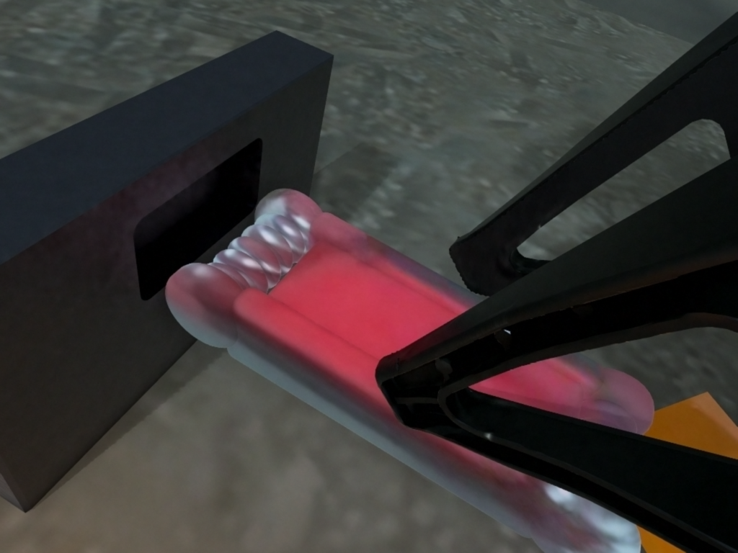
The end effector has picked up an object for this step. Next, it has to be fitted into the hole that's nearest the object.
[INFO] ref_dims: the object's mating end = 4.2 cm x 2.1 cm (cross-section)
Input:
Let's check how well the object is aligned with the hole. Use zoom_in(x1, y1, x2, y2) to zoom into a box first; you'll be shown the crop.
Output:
zoom_in(70, 30, 470, 430)
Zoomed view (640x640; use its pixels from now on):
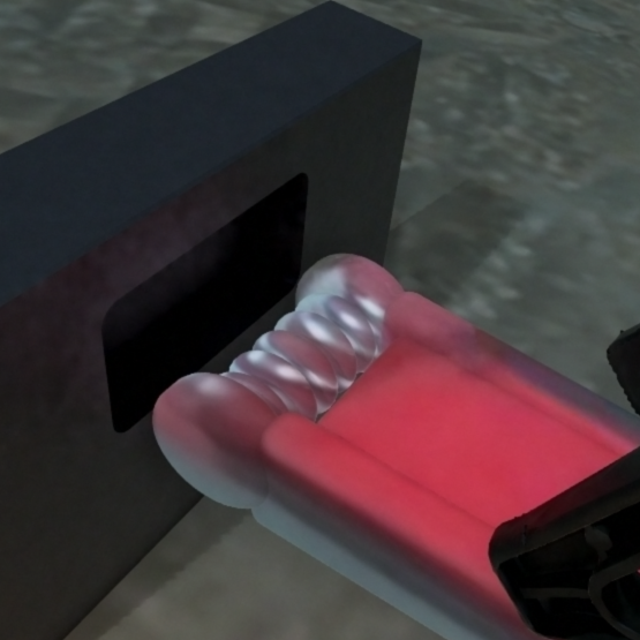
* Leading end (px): [238, 339]
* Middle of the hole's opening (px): [218, 295]
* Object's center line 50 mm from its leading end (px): [518, 503]
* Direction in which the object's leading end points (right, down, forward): [-0.86, -0.49, 0.13]
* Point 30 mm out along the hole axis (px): [393, 386]
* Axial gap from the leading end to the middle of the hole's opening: 0.003 m
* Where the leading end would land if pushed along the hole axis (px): [223, 331]
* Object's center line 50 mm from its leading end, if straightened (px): [525, 489]
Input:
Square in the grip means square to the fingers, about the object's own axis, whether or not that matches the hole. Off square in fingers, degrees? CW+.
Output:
-4°
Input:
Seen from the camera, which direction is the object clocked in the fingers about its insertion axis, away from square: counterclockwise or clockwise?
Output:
counterclockwise
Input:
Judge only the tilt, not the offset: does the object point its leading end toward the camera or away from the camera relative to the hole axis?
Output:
Toward
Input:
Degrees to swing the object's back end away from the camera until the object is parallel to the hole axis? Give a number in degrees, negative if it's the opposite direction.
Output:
-2
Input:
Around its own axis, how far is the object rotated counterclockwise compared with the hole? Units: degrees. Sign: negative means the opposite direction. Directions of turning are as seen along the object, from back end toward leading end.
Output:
1
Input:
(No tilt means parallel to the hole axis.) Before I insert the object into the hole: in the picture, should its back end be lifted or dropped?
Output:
Lifted
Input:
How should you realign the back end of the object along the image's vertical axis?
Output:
Tilt it up
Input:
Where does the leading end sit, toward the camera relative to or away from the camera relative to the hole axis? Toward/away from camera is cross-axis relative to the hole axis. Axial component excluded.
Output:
Away
